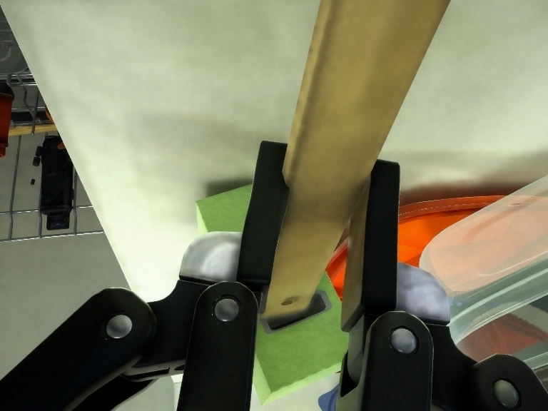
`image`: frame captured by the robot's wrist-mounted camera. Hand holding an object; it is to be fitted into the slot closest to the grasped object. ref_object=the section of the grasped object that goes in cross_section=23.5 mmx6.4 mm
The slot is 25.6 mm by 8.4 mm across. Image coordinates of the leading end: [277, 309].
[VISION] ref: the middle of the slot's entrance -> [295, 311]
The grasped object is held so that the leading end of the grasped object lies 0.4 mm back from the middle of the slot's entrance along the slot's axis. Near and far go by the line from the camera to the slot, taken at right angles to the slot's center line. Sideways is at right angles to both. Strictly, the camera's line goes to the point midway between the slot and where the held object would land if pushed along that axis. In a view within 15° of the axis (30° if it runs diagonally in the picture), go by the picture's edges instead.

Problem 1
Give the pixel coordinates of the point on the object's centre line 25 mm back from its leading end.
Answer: [285, 287]
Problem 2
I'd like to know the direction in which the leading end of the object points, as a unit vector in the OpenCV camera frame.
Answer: [-0.10, 0.51, 0.85]
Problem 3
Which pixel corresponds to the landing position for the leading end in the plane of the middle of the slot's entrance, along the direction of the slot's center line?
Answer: [277, 309]
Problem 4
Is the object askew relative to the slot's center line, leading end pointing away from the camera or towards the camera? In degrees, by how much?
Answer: 1° towards
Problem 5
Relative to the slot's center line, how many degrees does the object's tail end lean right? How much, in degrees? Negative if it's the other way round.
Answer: -1
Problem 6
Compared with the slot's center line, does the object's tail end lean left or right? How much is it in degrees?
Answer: 1° left
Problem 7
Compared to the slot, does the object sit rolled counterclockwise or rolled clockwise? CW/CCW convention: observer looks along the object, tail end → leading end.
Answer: clockwise
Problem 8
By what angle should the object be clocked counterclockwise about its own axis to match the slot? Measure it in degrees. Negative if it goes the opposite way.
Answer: 12
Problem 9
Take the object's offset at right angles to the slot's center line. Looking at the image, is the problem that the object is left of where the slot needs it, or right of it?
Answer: It's left of it.
